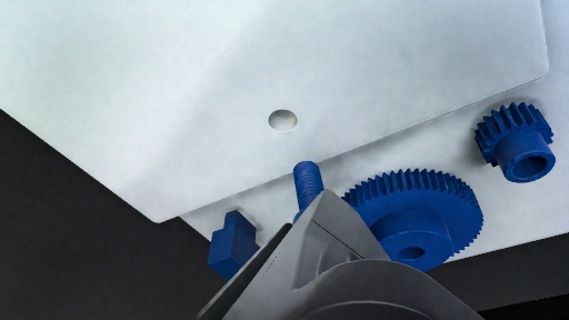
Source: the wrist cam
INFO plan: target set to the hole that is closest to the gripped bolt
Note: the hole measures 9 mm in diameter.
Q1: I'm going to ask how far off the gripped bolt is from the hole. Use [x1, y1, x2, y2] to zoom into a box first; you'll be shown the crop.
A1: [200, 50, 360, 210]
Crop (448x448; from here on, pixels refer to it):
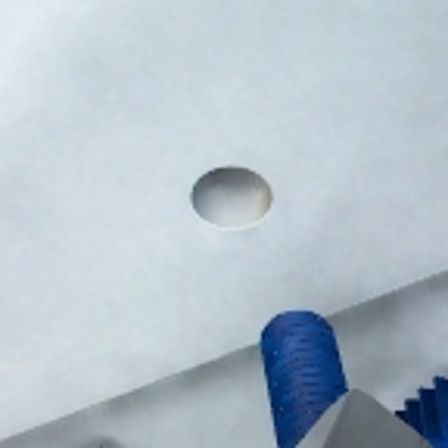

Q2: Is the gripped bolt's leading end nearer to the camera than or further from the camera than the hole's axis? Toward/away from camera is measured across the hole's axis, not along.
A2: further

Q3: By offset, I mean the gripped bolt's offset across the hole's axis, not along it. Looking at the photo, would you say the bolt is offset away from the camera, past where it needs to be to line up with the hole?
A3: Yes

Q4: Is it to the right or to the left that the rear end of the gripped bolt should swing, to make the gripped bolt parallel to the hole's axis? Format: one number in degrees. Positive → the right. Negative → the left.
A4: -6.1

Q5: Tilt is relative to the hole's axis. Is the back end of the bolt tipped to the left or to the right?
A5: right

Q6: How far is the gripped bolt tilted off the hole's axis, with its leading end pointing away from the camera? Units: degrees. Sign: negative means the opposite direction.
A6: +5.6

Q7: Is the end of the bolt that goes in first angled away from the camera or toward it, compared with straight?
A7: away

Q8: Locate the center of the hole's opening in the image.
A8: [231, 199]

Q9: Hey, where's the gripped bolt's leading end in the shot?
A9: [297, 338]

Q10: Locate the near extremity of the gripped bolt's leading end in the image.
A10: [297, 308]

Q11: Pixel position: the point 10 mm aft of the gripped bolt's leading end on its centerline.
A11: [309, 401]

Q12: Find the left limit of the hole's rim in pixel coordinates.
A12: [191, 199]

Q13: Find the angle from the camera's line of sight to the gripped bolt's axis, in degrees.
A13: 42.1

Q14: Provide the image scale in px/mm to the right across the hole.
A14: 8.8

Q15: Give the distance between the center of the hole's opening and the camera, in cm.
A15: 13.1 cm

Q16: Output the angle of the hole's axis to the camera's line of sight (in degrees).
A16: 40.2

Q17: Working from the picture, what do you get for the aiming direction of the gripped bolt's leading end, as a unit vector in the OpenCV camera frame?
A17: [-0.09, -0.64, 0.76]

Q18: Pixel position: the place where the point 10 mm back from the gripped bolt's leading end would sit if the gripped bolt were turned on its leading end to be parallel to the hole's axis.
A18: [298, 408]

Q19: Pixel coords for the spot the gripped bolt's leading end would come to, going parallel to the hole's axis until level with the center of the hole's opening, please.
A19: [295, 255]

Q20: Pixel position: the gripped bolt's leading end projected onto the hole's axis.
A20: [228, 281]

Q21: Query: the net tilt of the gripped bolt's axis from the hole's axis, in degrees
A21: 8.3
